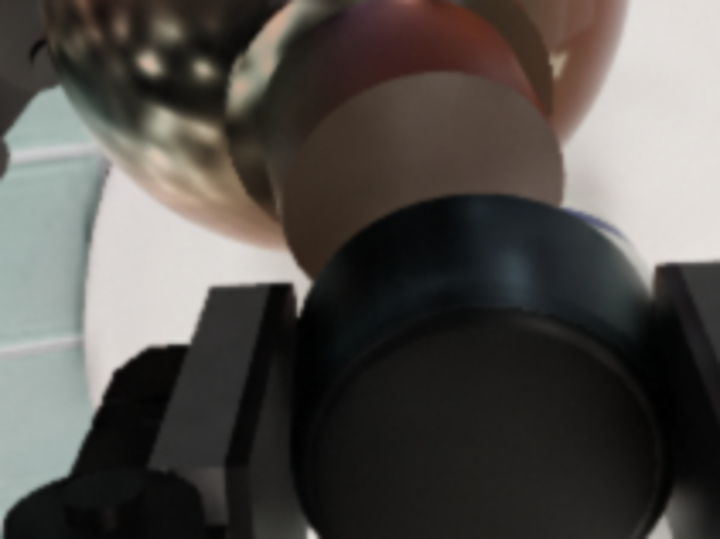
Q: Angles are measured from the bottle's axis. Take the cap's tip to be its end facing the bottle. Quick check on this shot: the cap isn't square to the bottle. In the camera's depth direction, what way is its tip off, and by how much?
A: Away from the camera, 7°
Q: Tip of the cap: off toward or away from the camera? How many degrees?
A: Away, 7°
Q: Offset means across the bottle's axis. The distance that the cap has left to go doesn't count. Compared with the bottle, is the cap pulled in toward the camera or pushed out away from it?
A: Pushed out
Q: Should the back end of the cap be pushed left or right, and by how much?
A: Right, 9°
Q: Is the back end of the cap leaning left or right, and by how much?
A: Left, 9°
